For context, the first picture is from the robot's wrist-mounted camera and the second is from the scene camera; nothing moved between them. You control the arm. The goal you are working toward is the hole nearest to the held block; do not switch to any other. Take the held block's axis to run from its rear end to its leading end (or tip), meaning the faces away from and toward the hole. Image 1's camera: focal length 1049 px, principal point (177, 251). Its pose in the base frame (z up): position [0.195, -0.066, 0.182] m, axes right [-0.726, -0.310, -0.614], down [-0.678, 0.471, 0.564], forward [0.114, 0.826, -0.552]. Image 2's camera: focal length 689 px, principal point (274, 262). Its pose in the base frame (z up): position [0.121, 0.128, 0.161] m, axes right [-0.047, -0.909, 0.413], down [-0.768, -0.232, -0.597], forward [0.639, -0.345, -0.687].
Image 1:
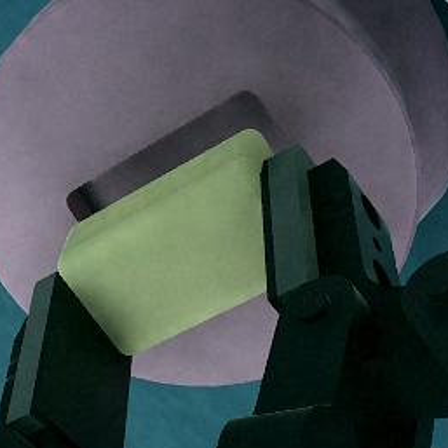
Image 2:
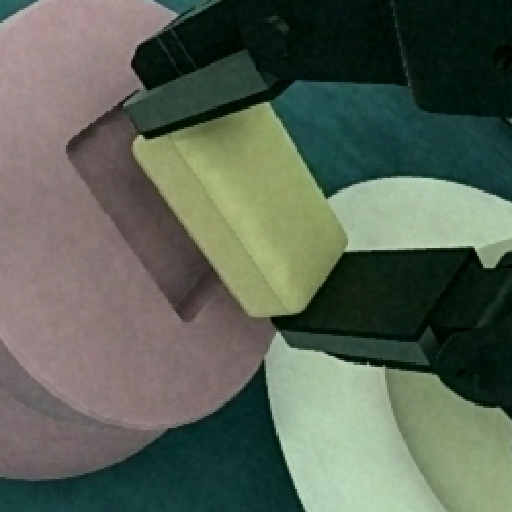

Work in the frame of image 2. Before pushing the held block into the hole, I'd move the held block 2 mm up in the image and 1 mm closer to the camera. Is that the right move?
Not yet. Tilt the held block's rear end 4° farther from the camera, pivoting on its leading end. Then make that move, and slide it straight in.
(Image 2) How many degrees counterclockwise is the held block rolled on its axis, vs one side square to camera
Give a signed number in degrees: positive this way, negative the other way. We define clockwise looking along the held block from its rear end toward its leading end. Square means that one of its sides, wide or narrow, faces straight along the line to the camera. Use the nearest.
26
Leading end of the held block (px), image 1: (192, 224)
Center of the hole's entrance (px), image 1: (188, 198)
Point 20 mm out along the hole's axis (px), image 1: (177, 244)
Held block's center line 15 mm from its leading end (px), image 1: (183, 268)
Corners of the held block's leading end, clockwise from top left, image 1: (65, 227), (254, 120), (324, 222), (137, 316)
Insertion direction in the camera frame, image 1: [0.10, -0.46, 0.88]
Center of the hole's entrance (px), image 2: (165, 207)
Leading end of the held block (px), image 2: (221, 205)
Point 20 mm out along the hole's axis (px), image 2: (236, 190)
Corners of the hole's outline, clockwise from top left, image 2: (60, 148), (141, 81), (245, 252), (188, 330)
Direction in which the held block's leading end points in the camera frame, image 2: [-0.73, 0.13, 0.67]
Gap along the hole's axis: 15 mm
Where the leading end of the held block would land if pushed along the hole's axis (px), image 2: (171, 217)
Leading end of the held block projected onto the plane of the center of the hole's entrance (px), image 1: (199, 192)
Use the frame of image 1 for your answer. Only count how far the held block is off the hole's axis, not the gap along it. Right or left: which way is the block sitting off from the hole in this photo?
right
